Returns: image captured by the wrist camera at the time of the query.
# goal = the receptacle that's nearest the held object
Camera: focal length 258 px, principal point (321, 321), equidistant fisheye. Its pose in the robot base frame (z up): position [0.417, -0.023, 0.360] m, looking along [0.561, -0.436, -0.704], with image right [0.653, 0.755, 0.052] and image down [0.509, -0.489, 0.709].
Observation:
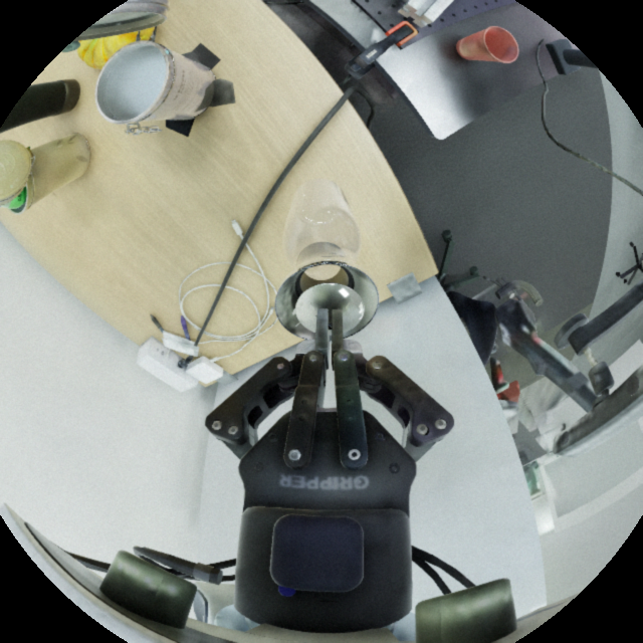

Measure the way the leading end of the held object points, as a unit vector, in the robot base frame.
[0.06, 0.04, -1.00]
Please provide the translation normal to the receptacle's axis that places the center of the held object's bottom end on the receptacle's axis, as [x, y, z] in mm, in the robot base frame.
[2.5, -3.6, 0.0]
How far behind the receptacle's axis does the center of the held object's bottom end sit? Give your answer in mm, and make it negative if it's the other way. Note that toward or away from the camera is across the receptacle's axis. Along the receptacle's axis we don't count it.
-4.2
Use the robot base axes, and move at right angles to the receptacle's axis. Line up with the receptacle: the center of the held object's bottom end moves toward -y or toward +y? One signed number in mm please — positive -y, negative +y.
3.6
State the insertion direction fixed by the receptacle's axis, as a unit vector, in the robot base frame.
[0.00, 0.00, -1.00]
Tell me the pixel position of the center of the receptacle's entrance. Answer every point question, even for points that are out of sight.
(328, 307)
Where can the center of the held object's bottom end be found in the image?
(329, 305)
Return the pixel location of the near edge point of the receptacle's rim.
(323, 264)
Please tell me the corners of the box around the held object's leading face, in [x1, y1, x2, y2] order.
[300, 281, 358, 325]
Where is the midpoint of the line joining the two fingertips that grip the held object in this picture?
(330, 319)
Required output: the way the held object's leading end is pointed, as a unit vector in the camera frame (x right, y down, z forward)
[0.01, -0.70, 0.72]
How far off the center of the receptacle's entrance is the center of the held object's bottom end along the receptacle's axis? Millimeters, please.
2.3 mm
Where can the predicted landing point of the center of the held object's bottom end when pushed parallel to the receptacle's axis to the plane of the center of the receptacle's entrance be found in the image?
(329, 303)
